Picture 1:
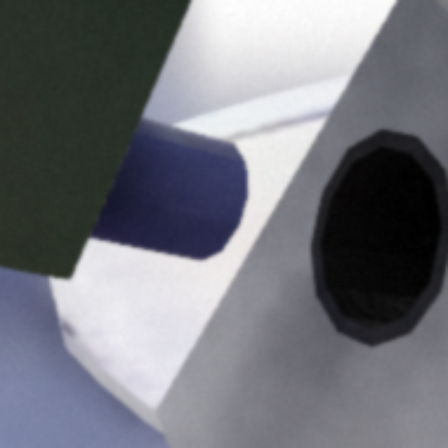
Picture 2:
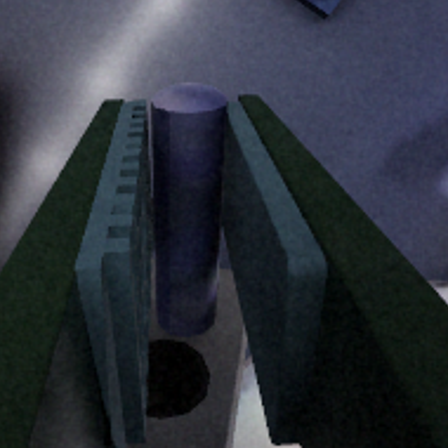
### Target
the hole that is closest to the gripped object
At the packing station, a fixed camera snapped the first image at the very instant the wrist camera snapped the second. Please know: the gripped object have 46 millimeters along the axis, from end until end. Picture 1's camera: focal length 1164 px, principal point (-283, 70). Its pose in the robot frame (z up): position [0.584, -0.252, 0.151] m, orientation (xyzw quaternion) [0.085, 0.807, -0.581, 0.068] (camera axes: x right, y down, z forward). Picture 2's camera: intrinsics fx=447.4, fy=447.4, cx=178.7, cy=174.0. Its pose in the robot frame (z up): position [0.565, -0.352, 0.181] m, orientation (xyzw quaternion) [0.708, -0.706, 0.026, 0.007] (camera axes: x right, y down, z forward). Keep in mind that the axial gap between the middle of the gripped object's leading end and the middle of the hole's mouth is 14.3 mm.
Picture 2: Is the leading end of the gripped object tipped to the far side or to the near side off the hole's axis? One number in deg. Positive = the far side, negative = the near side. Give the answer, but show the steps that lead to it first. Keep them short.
If it were straight, the gripped object would be seen about 52° from end-on
It's seen about 47° from end-on
Its rear end leans 52 - 47 = 5° to the near side, so its leading end points to the far side
Final answer: 5
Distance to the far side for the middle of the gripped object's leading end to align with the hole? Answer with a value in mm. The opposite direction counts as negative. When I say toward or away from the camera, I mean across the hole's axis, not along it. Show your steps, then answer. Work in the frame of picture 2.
Picture 2: leading end at (186, 317), hole at (163, 374)
Picture 1: leading end at (218, 201), hole at (376, 237)
Let g be the gap along the axis, d the offset away from picture 2's camera, and s the offset to the right in picture 2
s ≈ 4.5 mm
In picture 2 it looks 10.5 mm out along the axis: 0.71 g + 0.7 d - 0.02 s = 10.5
In picture 1 it looks -1.3 mm across the axis (down is positive): 0.92 d - 0.4 s = -1.3
Solving: g = 14.4 mm, d = 0.5 mm
Final answer: -0.5
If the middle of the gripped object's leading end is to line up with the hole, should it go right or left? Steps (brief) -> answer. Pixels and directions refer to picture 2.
Leading end at (186, 317), hole at (163, 374)
Gap along the axis ≈ 14.3 mm
Pushed straight in, it lands at (184, 373)
Its miss has a component of 21.4 px right
Scale that way ≈ 4.72 px/mm
Offset = 21.4 / 4.72 = 4.5 mm
Final answer: Left
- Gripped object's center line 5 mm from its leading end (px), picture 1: (174, 191)
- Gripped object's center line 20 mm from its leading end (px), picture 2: (186, 233)
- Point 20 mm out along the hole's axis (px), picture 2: (163, 294)
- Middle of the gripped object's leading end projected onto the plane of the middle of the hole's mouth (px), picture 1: (349, 220)
